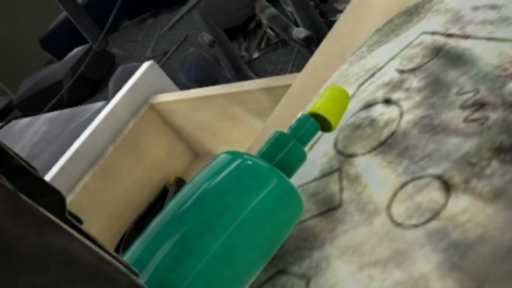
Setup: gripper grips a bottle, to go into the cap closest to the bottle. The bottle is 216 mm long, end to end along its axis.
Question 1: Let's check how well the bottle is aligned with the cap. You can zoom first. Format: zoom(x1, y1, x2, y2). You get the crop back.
zoom(250, 70, 350, 170)
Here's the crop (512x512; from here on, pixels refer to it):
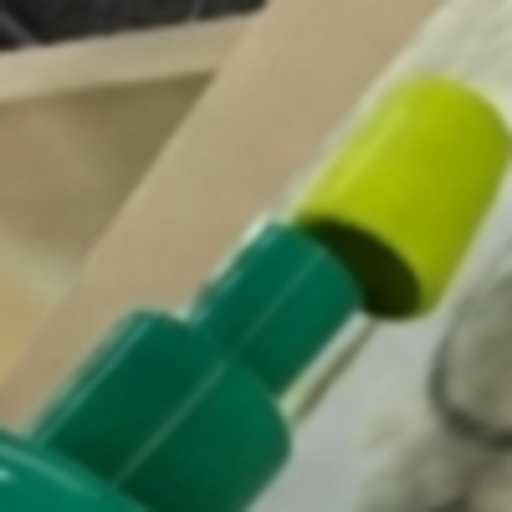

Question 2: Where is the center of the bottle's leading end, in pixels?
[312, 266]

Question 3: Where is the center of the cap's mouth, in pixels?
[358, 270]

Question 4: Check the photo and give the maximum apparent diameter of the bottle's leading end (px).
125 px

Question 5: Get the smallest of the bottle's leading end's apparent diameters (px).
43 px

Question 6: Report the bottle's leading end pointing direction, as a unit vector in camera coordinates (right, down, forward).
[0.64, -0.72, 0.27]

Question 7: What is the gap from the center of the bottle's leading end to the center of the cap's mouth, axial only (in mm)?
2.2 mm

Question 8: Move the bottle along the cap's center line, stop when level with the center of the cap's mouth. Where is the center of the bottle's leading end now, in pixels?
[327, 243]

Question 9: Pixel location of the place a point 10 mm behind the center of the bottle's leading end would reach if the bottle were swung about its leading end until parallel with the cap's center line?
[242, 374]

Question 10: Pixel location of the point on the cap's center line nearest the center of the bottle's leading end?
[344, 293]

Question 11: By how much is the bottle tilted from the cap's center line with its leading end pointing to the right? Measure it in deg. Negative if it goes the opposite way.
7.5

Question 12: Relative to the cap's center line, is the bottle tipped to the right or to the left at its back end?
Left

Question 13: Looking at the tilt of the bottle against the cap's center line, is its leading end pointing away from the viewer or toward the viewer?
Toward

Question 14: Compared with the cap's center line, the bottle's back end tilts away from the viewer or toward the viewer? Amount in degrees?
Away, 9.8 degrees

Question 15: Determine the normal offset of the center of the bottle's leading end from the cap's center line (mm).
2.9 mm
